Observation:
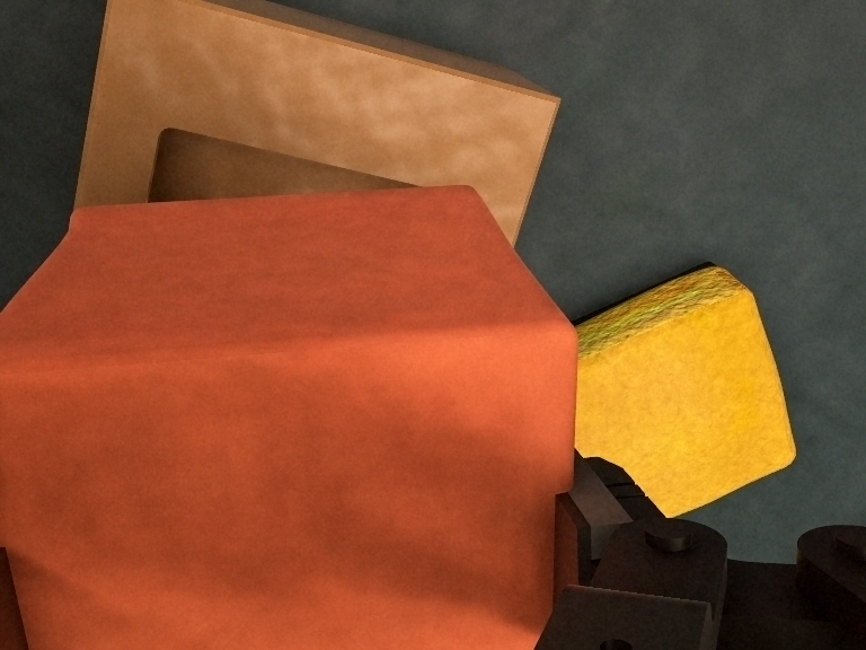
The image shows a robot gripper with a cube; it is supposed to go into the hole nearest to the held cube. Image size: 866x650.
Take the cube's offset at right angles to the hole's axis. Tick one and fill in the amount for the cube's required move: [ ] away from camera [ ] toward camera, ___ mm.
Away from camera, 9.5 mm

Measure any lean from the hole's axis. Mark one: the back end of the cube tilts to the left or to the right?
left

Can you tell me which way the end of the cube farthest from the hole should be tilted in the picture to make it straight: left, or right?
Right

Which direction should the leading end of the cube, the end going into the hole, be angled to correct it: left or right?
left

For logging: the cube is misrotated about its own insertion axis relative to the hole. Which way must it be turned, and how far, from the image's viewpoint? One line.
clockwise 17 degrees
